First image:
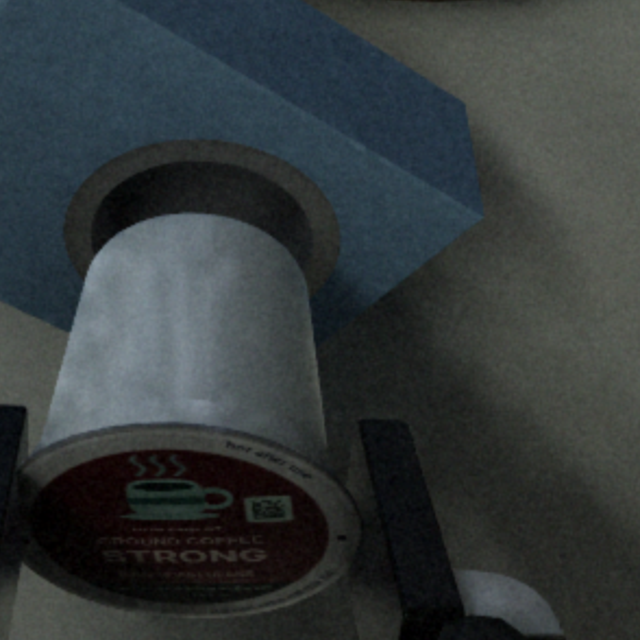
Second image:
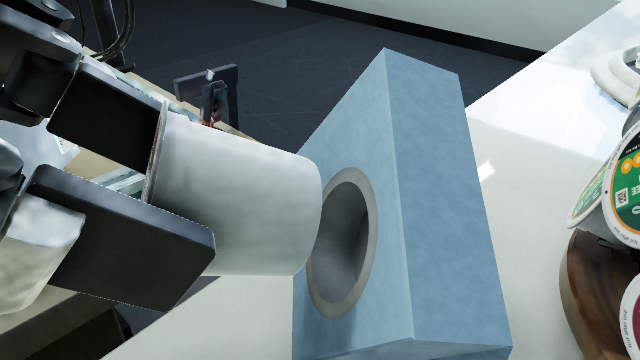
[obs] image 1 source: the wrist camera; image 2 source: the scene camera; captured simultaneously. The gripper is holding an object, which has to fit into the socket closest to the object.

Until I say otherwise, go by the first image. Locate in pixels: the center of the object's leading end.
(196, 285)

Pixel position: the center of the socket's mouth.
(201, 243)

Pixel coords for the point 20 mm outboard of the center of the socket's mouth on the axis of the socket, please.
(194, 331)

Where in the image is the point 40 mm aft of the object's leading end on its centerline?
(179, 504)

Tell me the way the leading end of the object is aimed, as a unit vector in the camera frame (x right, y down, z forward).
[0.06, -0.69, 0.72]

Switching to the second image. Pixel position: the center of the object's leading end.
(298, 217)

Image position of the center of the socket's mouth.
(336, 241)

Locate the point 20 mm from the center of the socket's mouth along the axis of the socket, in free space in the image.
(279, 231)

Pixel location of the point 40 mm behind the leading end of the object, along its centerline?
(162, 194)

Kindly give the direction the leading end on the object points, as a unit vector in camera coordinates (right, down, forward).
[0.91, 0.19, 0.38]

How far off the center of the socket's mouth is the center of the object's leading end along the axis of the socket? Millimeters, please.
15.7 mm

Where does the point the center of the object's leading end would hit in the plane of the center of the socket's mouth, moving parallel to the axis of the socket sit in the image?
(344, 225)

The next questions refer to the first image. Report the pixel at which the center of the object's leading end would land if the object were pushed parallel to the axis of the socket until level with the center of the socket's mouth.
(201, 217)

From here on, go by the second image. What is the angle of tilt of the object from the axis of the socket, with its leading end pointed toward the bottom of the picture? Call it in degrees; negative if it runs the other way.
-0.4

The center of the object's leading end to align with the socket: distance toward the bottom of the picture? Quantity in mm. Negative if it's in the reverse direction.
5.4

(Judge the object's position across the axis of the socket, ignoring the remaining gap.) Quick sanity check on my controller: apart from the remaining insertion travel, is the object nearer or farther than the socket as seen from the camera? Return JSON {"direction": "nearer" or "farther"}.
{"direction": "nearer"}

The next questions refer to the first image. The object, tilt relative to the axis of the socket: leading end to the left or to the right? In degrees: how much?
right, 0.1 degrees
